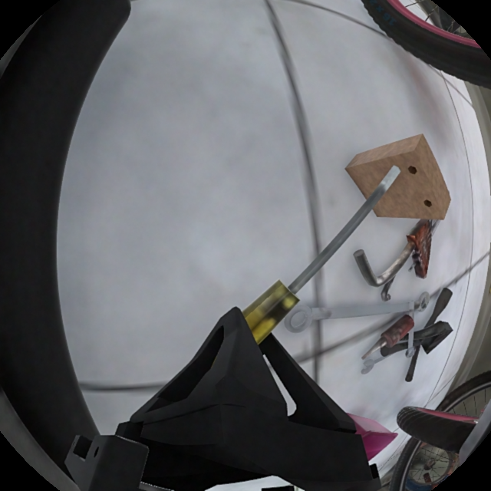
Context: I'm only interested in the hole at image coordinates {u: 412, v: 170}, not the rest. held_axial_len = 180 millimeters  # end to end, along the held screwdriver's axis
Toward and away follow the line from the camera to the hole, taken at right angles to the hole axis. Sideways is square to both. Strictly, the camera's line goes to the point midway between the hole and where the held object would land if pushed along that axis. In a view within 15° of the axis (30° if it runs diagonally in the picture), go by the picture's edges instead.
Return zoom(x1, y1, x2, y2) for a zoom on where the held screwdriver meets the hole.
zoom(330, 90, 450, 210)
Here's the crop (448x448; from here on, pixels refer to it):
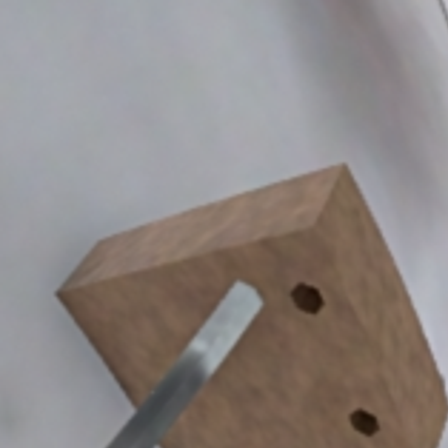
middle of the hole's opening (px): (307, 298)
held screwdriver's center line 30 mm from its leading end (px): (157, 417)
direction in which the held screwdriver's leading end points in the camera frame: [0.69, -0.72, -0.07]
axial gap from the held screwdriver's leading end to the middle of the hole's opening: 2.5 cm
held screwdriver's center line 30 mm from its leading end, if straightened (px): (172, 413)
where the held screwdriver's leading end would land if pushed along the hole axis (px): (292, 219)
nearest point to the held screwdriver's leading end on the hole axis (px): (264, 378)

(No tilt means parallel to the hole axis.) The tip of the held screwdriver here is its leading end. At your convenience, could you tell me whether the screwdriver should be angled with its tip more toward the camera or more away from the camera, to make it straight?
Away

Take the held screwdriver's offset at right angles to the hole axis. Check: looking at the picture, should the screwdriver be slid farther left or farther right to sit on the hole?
Farther right

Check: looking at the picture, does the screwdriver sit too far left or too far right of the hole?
Too far left

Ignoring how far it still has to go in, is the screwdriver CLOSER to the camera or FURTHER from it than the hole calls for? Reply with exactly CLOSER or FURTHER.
CLOSER

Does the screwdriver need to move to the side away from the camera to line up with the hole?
Yes
